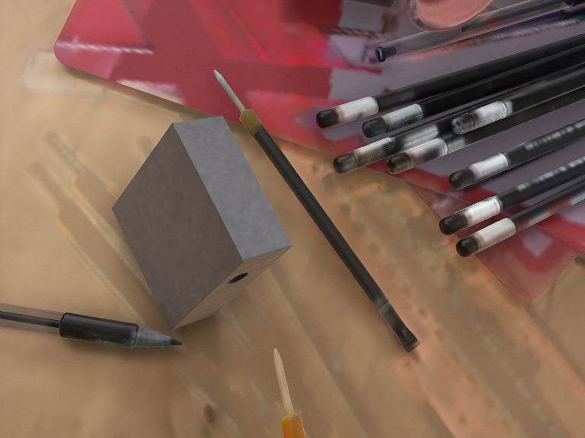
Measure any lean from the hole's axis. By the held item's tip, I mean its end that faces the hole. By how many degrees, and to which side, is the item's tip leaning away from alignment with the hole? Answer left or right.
14 degrees, right
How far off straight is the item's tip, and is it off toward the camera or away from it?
9°, away from the camera
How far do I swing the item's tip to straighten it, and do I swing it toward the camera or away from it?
9°, toward the camera
